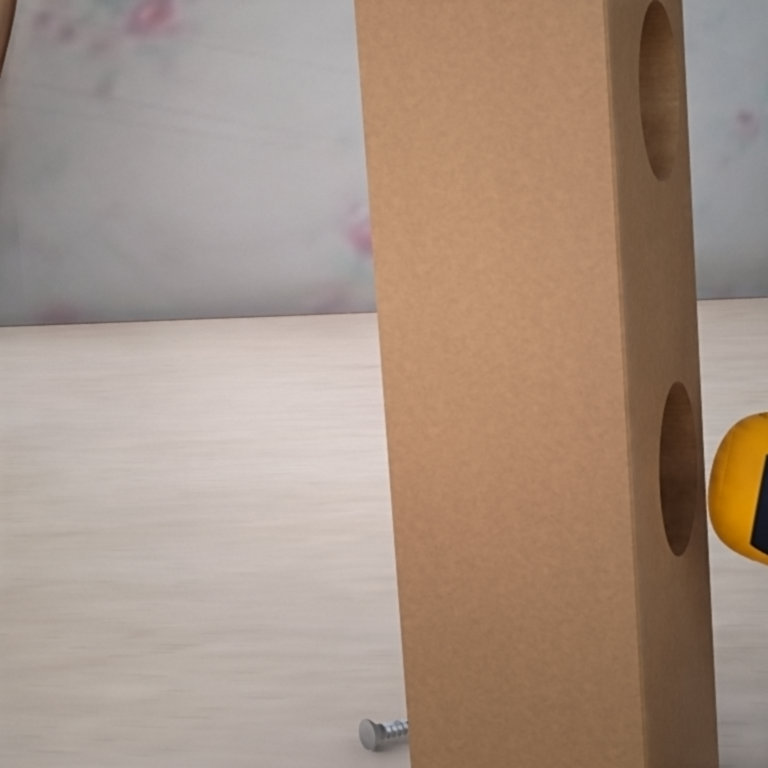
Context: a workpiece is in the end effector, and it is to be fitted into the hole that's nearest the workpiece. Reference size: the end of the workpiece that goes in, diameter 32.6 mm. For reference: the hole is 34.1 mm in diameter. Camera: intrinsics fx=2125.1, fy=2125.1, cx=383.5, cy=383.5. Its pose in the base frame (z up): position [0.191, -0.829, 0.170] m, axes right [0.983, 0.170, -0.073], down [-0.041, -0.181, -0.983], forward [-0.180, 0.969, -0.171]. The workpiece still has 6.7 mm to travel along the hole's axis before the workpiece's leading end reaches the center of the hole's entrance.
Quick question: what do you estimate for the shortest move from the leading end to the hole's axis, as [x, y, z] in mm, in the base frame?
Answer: [0.5, 2.5, 0.7]

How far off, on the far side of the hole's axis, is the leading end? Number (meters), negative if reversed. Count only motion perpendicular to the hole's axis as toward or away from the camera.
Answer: -0.002

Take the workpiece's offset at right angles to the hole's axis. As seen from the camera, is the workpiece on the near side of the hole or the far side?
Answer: near

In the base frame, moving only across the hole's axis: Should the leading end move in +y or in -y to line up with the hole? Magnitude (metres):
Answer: +y, 0.002 m

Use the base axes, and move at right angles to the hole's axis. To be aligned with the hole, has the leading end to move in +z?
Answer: Yes

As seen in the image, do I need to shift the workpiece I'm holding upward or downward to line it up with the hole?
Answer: upward

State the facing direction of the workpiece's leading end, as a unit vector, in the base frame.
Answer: [-0.97, 0.07, 0.21]

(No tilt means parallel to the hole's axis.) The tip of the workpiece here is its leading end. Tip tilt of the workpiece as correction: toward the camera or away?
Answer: As correction, the tip should be tilted 9° away from the camera.

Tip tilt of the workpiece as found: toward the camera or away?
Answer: As found, the tip is tilted 9° toward the camera.

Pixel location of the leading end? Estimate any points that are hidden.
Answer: [710, 475]

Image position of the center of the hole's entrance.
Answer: [678, 468]

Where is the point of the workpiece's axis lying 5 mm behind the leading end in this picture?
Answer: [736, 480]

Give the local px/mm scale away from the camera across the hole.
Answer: 1.1

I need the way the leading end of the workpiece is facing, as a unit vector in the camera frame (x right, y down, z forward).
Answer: [-0.96, -0.18, 0.21]

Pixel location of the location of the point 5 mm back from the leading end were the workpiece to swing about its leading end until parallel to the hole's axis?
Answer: [736, 475]
